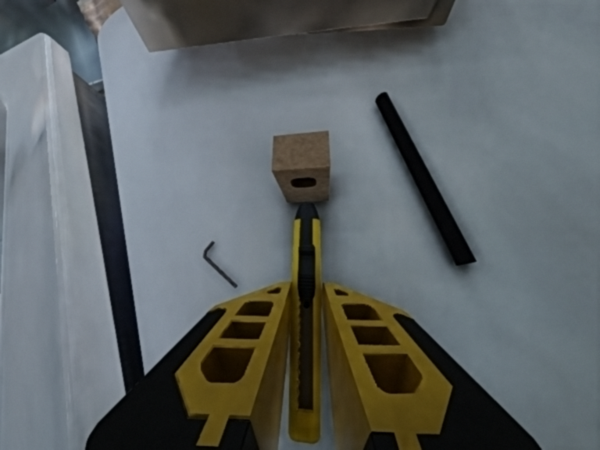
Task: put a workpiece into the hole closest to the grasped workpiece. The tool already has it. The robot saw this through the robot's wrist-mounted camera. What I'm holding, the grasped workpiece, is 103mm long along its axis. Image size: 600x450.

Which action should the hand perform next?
Tilt the workpiece's rear end 3° to the far side, pivoting on its leading end. Move the workpiece 2 mm left. Then slide it straight in.
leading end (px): [307, 205]
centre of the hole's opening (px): [303, 182]
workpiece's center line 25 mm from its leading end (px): [306, 247]
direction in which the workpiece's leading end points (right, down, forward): [0.02, -0.94, 0.34]
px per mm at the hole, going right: 1.6
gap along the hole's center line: 15 mm
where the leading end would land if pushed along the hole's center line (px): [307, 182]
